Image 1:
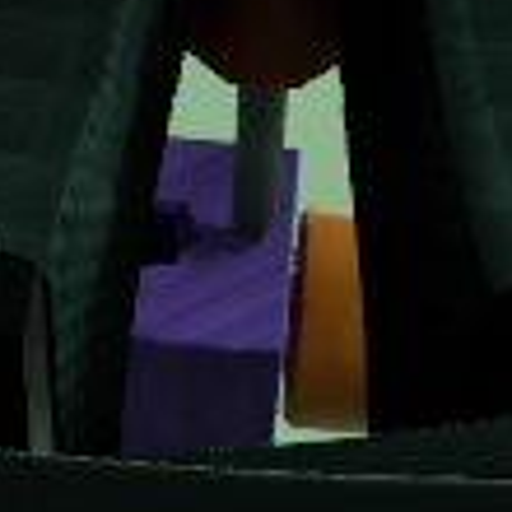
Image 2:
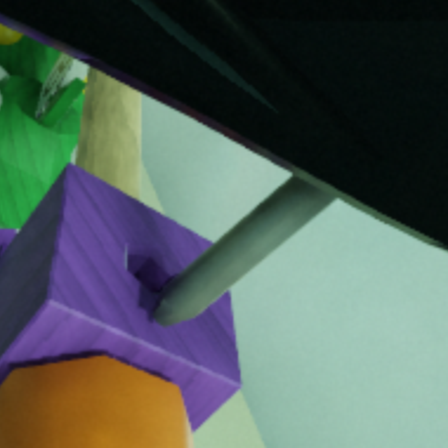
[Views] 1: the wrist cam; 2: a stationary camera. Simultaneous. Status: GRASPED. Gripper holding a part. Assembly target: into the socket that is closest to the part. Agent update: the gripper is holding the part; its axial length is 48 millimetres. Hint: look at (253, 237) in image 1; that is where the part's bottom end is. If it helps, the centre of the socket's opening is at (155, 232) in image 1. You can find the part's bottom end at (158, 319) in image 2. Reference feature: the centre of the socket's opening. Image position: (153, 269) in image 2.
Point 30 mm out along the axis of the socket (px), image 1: (158, 13)
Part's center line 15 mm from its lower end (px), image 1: (260, 118)
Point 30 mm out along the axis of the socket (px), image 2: (339, 55)
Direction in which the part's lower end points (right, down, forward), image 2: [-0.75, 0.57, 0.34]
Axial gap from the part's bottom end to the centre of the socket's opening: 1 mm
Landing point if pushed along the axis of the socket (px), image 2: (155, 323)
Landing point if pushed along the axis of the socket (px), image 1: (252, 240)

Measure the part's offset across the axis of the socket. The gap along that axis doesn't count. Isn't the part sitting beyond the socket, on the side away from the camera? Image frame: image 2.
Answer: No

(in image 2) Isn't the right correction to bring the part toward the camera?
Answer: No

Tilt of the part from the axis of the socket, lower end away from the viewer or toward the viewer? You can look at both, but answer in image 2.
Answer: Toward

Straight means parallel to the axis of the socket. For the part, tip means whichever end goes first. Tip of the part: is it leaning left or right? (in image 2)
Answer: Left.

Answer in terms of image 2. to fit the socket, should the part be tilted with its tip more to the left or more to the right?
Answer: right
